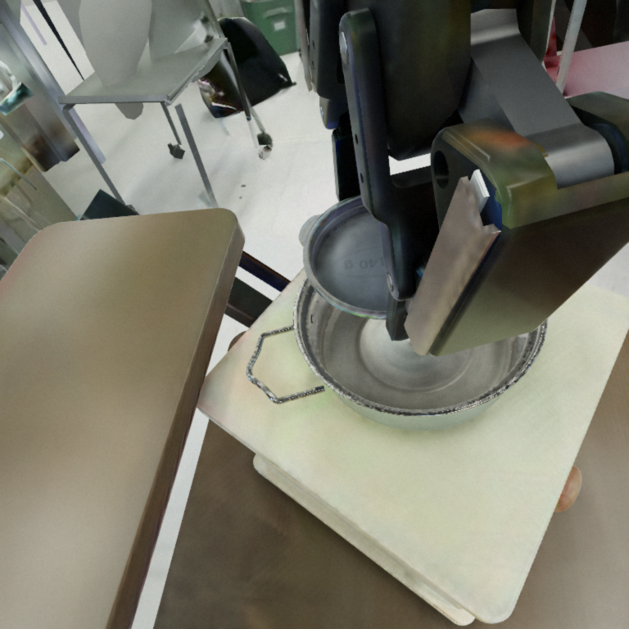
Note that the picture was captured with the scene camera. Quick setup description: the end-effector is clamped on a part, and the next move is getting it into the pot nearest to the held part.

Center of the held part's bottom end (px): (385, 260)
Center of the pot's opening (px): (412, 301)
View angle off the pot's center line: 38.3°
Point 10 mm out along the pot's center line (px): (411, 285)
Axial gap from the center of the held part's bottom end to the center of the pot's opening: 10.5 mm
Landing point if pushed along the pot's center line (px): (386, 277)

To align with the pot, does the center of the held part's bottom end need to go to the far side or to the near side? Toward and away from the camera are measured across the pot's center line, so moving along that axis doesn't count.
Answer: Near side

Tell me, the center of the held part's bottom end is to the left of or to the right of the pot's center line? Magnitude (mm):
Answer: 10.0 mm left

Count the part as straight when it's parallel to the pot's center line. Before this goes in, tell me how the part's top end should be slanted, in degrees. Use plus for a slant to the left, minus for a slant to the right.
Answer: +2.9°

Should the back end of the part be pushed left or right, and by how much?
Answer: Left, 2.9°

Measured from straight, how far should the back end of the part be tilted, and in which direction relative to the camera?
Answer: 4.1°, away from the camera

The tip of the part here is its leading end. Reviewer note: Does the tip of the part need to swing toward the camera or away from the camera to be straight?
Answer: The tip needs to swing 4.1° toward the camera.
